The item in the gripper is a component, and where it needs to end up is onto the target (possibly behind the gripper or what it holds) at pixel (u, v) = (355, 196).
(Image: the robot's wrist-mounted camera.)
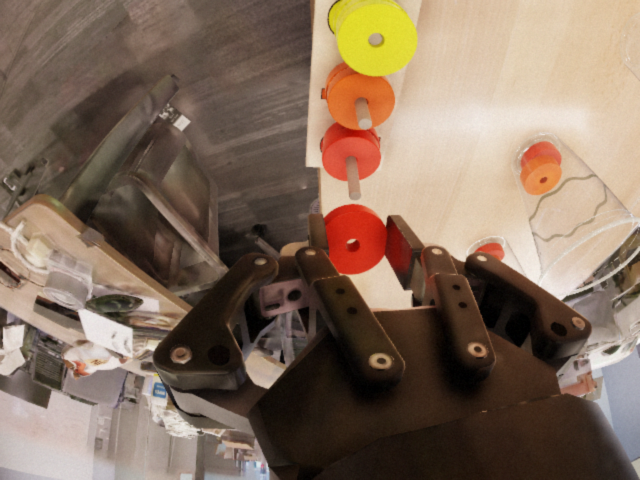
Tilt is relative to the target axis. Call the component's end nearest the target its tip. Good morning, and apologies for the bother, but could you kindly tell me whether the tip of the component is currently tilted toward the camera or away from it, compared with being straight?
Away

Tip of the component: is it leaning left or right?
Left.

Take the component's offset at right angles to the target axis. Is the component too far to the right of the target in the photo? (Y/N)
N

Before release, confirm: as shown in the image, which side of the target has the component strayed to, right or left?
Left

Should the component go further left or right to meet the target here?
right

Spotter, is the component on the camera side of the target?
No
